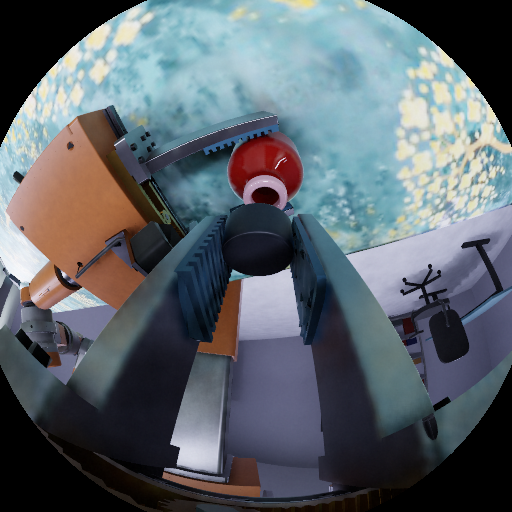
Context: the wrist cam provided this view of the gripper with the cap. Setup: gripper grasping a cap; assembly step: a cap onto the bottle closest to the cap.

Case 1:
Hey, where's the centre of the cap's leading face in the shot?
[258, 229]
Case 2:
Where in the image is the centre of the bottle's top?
[264, 200]
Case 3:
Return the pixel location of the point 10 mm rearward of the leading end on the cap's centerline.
[257, 249]
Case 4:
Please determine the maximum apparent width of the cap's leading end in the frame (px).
67
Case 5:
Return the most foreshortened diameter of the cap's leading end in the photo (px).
48
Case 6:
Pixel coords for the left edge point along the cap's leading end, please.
[225, 228]
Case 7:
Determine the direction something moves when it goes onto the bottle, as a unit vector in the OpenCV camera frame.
[0.04, -0.80, 0.60]
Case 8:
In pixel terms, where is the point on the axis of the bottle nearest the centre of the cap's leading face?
[264, 235]
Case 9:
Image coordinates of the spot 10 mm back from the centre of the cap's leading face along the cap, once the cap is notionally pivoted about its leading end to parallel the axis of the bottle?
[257, 249]
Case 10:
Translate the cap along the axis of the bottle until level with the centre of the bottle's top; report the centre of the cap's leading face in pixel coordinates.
[260, 194]
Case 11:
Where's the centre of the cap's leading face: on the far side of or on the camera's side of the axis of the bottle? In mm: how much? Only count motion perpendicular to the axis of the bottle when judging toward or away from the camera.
3.0 mm to the camera's side
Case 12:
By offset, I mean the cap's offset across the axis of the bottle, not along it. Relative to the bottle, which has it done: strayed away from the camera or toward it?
toward
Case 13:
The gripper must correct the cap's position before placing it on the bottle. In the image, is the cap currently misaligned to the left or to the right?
To the left
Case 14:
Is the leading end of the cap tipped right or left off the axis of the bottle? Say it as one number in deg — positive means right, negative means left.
0
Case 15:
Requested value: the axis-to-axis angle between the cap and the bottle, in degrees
1
